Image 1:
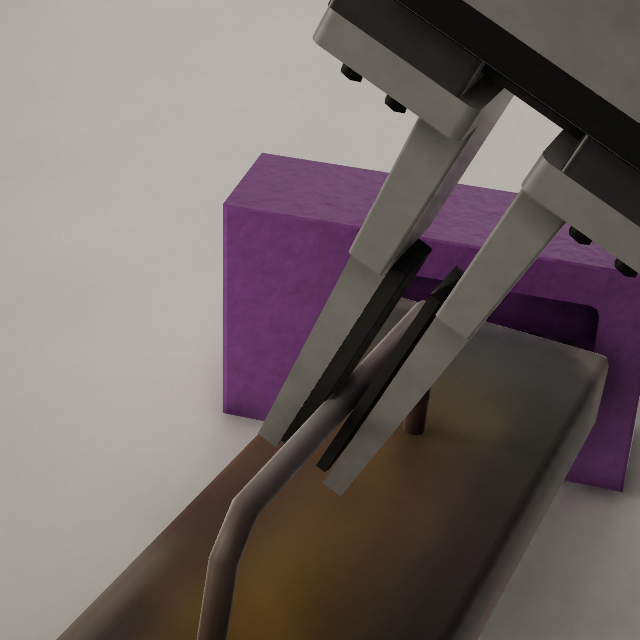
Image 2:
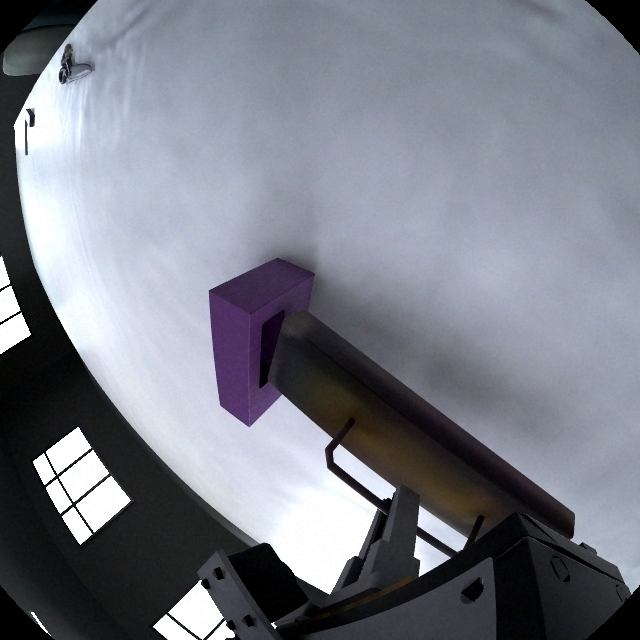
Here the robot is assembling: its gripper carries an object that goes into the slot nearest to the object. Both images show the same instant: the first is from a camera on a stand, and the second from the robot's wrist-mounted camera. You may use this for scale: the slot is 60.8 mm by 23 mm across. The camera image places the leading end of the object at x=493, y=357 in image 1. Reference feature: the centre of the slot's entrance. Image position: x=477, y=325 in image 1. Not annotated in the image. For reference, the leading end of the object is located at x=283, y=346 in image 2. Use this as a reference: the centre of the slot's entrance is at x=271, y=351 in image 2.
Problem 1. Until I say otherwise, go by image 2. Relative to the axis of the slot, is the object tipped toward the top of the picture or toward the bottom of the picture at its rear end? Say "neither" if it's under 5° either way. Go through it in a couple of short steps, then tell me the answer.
Leading end at x=283, y=346
50 mm back along its center line: x=341, y=394
If it were straight, that would be at x=349, y=382
The difference has a component of 14.2 px toward the bottom of the picture
At about 1.63 px/mm, that's 14.2 / 1.63 = 8.7 mm
Its rear end leans asin(8.7 / 50) = 10° that way, so its leading end points toward the top of the picture
So: Down
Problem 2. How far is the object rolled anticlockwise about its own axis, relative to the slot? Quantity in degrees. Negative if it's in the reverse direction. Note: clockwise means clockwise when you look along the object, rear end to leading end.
-3
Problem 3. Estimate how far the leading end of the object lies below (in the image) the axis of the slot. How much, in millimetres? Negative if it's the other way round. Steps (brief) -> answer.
Leading end at x=283, y=346, slot at x=271, y=351
Gap along the axis ≈ 6.4 mm
Pushed straight in, it lands at x=275, y=341
Its miss has a component of 11.2 px toward the top of the picture
Scale that way ≈ 1.48 px/mm
Offset = 11.2 / 1.48 = 7.6 mm
So: -7.6
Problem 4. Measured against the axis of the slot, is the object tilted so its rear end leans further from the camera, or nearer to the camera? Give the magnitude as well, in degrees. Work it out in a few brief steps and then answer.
If it were straight, the object would be seen about 67° from end-on
It's seen about 67° from end-on
Its rear end leans 67 - 67 = 0°
So: 0°
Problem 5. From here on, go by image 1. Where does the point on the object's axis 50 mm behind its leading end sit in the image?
x=431, y=440
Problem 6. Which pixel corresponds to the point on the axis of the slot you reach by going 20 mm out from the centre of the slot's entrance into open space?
x=461, y=365
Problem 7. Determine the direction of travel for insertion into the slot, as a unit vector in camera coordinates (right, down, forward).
[0.28, -0.50, 0.82]
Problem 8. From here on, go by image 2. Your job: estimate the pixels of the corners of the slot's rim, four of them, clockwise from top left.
x=262, y=324, x=285, y=307, x=278, y=372, x=259, y=390
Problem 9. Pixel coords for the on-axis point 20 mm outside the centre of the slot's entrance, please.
x=295, y=366
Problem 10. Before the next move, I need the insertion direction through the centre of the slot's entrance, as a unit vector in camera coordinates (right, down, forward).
[-0.84, -0.42, 0.33]
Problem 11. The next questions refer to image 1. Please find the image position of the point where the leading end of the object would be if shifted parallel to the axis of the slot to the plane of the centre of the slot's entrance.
x=498, y=344
